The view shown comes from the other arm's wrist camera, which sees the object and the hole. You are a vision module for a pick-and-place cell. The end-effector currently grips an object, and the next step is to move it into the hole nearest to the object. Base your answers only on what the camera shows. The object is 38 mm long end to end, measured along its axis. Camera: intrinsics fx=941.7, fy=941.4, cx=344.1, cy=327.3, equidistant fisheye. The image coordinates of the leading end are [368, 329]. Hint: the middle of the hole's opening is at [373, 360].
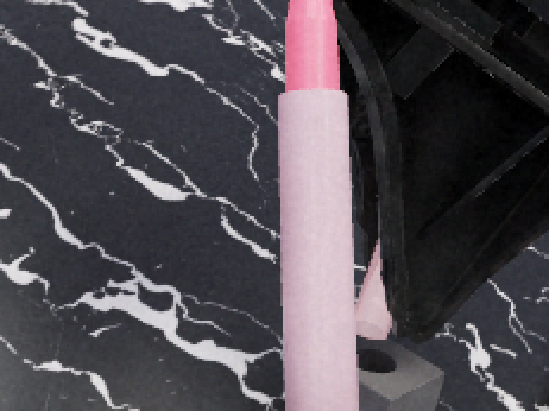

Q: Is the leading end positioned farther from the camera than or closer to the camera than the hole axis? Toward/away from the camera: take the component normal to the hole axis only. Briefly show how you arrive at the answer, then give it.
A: Leading end at [368, 329], hole at [373, 360]
Gap along the axis ≈ 7.1 mm
Pushed straight in, it lands at [363, 350]
Its miss has a component of 8.1 px farther from the camera
Scale that way ≈ 1.69 px/mm
Offset = 8.1 / 1.69 = 4.8 mm
Final answer: farther

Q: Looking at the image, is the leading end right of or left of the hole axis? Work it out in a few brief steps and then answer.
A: Leading end at [368, 329], hole at [373, 360]
Gap along the axis ≈ 7.1 mm
Pushed straight in, it lands at [363, 350]
Its miss has a component of 12.5 px left
Scale that way ≈ 3.37 px/mm
Offset = 12.5 / 3.37 = 3.7 mm
Final answer: left

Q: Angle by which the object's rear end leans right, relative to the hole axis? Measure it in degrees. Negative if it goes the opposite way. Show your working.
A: Leading end at [368, 329]
10 mm back along its center line: [378, 300]
If it were straight, that would be at [374, 300]
The difference has a component of 3.8 px right
At about 3.44 px/mm, that's 3.8 / 3.44 = 1.1 mm
Its rear end leans asin(1.1 / 10) = 6° that way, so its leading end points left
Final answer: +6
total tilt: 7°
